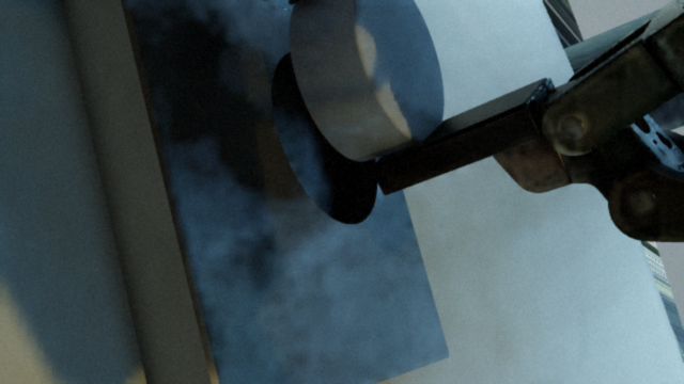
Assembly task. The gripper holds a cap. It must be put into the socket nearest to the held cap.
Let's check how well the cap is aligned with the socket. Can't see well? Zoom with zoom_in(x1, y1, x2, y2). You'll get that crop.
zoom_in(210, 0, 560, 350)
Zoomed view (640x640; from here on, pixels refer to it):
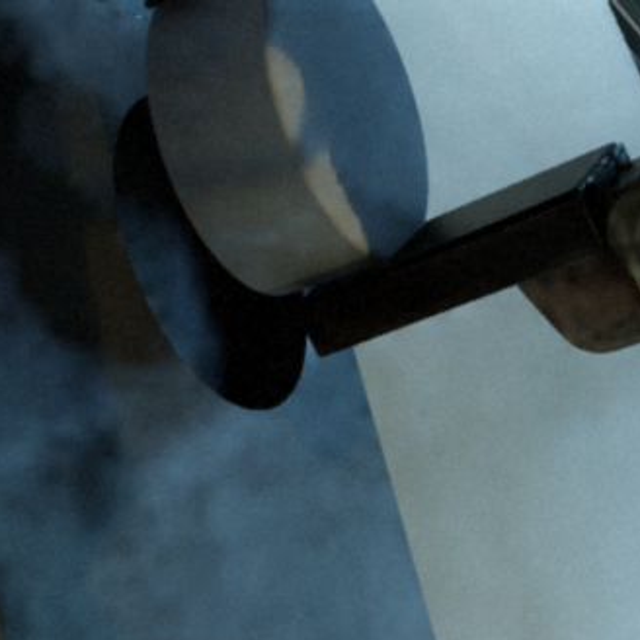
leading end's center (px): (240,138)
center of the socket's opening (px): (217,249)
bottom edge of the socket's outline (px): (282,403)
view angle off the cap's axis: 63.1°
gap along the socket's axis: 0.68 cm
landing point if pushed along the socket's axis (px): (194,158)
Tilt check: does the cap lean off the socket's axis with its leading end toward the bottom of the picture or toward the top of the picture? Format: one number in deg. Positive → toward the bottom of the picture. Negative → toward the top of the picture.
-3.8
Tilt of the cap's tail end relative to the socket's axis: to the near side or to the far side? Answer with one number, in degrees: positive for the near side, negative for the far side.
1.5
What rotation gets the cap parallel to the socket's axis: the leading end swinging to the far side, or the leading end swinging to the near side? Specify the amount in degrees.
1.5° to the near side
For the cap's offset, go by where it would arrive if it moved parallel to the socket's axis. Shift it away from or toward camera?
Toward
